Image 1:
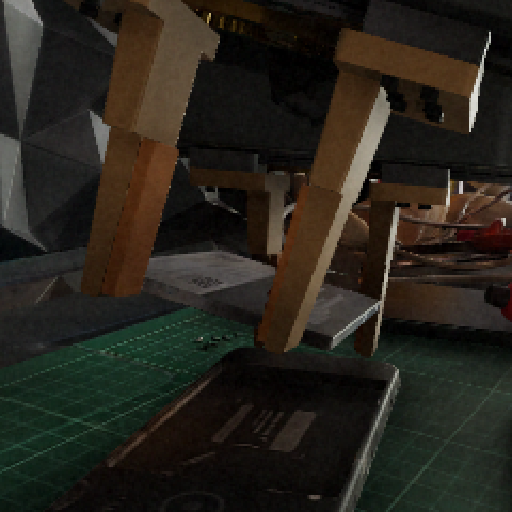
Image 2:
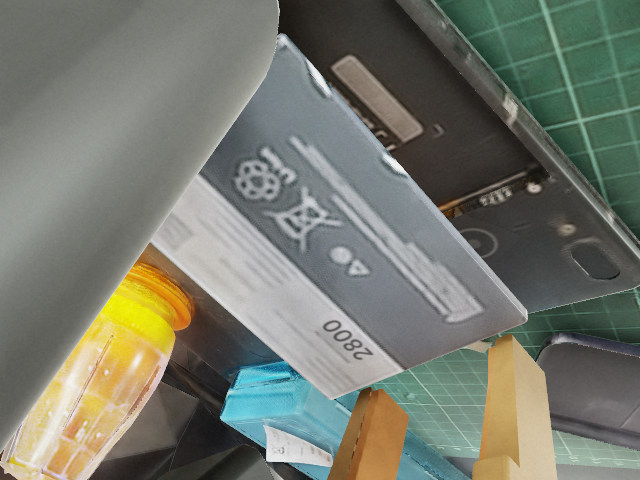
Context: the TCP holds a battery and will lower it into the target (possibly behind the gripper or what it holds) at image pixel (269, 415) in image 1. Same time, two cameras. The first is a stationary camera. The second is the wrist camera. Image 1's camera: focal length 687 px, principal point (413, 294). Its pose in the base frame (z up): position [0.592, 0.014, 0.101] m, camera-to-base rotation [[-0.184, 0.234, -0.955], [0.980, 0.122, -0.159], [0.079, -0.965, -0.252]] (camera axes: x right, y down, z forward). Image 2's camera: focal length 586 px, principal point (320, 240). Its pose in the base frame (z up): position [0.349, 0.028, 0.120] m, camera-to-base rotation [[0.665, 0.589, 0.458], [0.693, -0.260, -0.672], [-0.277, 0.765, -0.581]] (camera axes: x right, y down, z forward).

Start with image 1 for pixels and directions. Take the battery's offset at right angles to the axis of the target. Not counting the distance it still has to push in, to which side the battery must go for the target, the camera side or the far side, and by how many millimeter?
To the far side, 1.5 mm.
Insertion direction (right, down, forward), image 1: [-0.08, 0.96, 0.25]

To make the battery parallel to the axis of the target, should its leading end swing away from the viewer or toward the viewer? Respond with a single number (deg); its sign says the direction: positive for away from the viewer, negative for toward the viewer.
4.1

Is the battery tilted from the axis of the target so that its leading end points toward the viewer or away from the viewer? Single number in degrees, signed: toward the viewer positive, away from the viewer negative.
4.1
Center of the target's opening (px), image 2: (355, 126)
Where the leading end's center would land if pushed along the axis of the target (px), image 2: (355, 135)
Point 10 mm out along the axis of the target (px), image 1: (269, 385)

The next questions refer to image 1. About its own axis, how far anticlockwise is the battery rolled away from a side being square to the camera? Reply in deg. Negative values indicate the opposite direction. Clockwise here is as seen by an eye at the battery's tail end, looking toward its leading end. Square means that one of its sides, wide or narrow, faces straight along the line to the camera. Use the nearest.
-15.7
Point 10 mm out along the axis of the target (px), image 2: (345, 152)

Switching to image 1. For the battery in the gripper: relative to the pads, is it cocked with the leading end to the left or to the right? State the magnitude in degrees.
Unclear from this view: probably between 17.0° left and 23.0° right. A closer look or another angle would help.

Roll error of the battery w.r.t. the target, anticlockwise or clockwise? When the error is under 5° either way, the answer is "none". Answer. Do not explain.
none

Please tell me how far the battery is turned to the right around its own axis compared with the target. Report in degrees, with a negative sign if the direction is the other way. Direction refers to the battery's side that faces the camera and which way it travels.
-0.6

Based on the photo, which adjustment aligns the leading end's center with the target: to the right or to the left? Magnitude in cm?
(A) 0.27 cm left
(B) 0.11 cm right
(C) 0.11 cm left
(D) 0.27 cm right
D
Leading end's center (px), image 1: (263, 297)
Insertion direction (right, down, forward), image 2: [0.28, -0.77, 0.58]
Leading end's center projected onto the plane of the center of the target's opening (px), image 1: (260, 418)
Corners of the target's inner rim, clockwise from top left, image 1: (100, 466), (222, 360), (388, 380), (339, 498)
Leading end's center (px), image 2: (313, 250)

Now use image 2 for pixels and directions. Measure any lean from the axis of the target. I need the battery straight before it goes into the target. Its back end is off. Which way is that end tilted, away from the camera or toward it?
Toward the camera.

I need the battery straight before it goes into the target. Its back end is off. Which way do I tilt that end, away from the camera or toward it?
Away from the camera.

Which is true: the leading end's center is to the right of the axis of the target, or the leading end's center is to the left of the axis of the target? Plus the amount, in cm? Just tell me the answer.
Right, 0.09 cm

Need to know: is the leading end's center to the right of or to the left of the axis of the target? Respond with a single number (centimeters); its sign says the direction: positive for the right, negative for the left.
0.09
